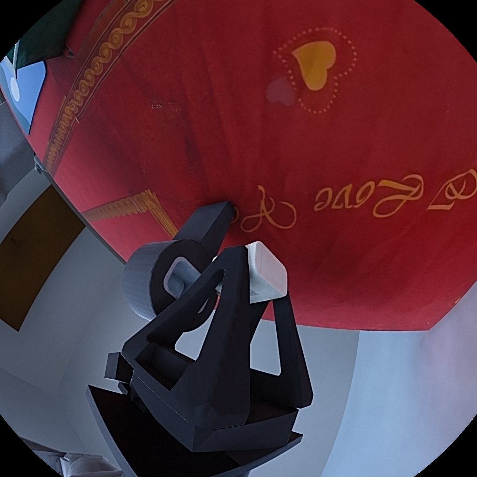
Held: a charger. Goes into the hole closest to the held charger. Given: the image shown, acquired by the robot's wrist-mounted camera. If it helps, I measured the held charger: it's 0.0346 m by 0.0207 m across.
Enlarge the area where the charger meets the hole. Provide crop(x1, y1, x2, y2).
crop(130, 220, 300, 390)
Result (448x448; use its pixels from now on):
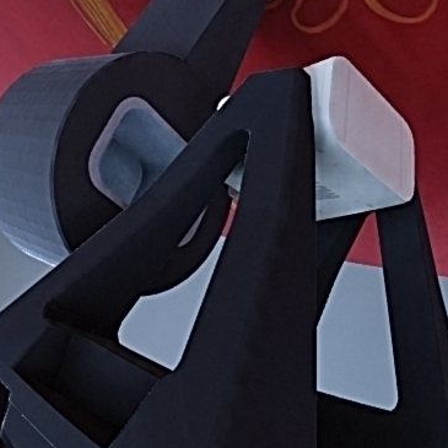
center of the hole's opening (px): (158, 175)
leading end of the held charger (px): (214, 175)
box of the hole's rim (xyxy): [98, 108, 207, 237]
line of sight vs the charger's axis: 47°
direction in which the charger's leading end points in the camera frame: [-0.79, 0.32, 0.52]
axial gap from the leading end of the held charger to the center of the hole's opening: 11 mm
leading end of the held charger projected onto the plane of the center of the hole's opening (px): (183, 172)
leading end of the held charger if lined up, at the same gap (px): (188, 179)

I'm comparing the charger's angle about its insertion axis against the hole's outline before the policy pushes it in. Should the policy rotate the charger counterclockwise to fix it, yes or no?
No.

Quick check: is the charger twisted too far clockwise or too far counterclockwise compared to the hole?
counterclockwise

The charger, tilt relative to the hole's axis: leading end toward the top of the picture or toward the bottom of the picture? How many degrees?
down, 15°

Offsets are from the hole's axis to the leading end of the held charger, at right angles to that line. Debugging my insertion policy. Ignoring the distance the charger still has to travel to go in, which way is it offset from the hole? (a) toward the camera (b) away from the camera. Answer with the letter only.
b

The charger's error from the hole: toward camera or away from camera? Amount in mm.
Away from camera, 9 mm.

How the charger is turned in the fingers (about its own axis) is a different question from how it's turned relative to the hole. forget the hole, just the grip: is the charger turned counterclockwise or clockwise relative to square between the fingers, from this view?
clockwise

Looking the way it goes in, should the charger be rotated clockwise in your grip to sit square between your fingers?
No
